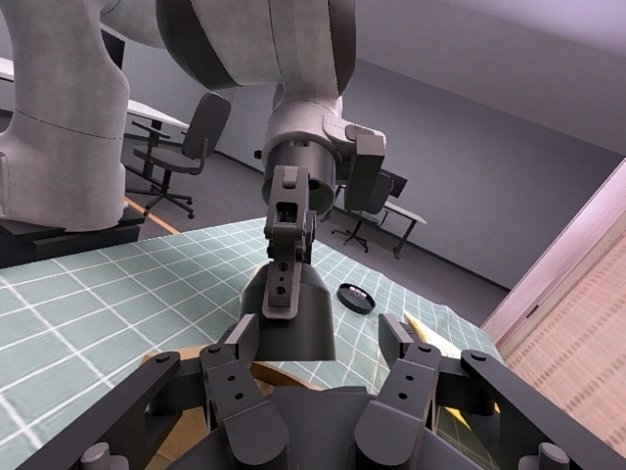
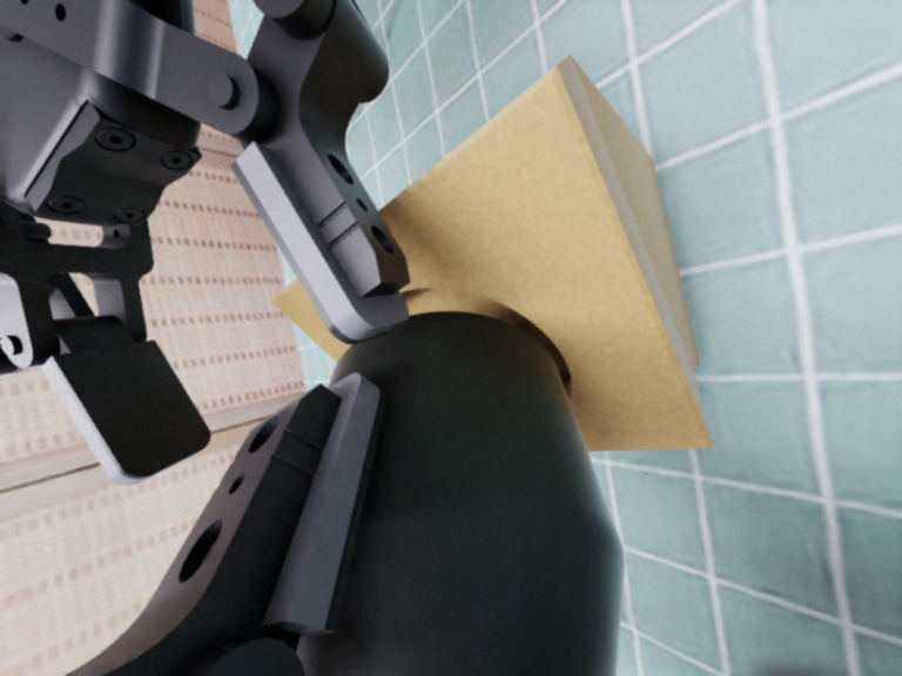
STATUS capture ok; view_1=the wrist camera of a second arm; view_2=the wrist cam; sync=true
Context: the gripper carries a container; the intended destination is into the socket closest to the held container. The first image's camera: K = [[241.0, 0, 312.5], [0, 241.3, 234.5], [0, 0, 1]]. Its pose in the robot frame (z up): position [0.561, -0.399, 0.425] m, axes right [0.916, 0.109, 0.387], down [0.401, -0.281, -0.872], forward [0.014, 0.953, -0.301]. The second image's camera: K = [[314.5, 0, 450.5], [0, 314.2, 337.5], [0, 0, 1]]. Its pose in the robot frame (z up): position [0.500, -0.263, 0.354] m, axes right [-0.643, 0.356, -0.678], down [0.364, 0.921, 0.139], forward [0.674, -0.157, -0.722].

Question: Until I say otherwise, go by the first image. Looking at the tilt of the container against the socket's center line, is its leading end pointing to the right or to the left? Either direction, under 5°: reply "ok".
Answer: right
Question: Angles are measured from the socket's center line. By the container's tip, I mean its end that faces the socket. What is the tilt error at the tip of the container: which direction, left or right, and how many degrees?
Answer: Right, 21.5°
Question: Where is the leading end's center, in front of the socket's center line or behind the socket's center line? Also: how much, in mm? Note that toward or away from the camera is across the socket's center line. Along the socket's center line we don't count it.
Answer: in front, 0.5 mm
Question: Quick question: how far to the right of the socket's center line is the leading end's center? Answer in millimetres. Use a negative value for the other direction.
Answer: -0.6
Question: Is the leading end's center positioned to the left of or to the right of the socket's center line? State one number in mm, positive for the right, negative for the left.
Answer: -0.6
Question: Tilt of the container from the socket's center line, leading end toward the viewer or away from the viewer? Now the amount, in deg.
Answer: toward, 7.4°
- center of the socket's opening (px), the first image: (276, 382)
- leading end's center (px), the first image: (284, 360)
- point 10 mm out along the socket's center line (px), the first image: (282, 368)
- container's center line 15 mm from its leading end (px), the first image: (285, 338)
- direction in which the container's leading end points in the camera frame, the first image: [0.00, 0.89, -0.45]
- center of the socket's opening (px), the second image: (459, 376)
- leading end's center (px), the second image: (446, 408)
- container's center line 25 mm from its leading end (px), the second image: (448, 479)
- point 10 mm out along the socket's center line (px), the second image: (450, 397)
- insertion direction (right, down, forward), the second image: [0.33, -0.67, 0.67]
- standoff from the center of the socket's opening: 15.2 mm
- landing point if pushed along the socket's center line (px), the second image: (460, 375)
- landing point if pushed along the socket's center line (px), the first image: (275, 382)
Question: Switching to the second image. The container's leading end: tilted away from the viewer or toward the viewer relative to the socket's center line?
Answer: away
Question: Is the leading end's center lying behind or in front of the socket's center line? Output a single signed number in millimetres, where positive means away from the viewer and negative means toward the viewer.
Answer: -0.7
